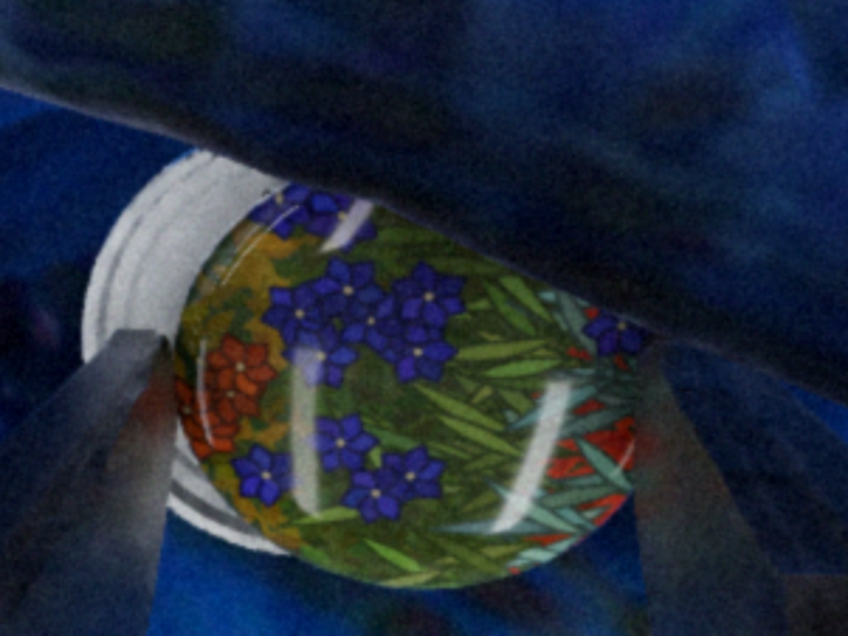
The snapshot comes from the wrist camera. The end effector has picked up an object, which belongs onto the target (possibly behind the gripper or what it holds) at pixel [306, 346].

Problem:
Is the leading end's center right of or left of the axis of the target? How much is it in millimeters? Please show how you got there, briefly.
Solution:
Leading end at (420, 370), target at (306, 346)
Gap along the axis ≈ 5.1 mm
Pushed straight on, it lands at (420, 348)
Its miss has a component of 113.8 px right
Scale that way ≈ 10.94 px/mm
Offset = 113.8 / 10.94 = 10.4 mm
Answer: right, 10.4 mm
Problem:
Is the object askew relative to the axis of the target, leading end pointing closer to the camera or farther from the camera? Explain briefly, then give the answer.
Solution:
Leading end at (420, 370)
10 mm back along its center line: (419, 437)
If it were straight, that would be at (418, 418)
The difference has a component of 20.4 px farther from the camera
At about 11.49 px/mm, that's 20.4 / 11.49 = 1.8 mm
Its back end leans asin(1.8 / 10) = 10° that way, so its leading end points closer to the camera
Answer: closer
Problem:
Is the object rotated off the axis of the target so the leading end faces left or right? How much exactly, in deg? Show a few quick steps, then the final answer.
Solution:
Leading end at (420, 370)
10 mm back along its center line: (419, 437)
If it were straight, that would be at (418, 418)
The difference has a component of 3.0 px right
At about 12.16 px/mm, that's 3.0 / 12.16 = 0.2 mm
Its back end leans asin(0.2 / 10) = 1° that way, so its leading end points left
Answer: left, 1°
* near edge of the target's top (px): (331, 125)
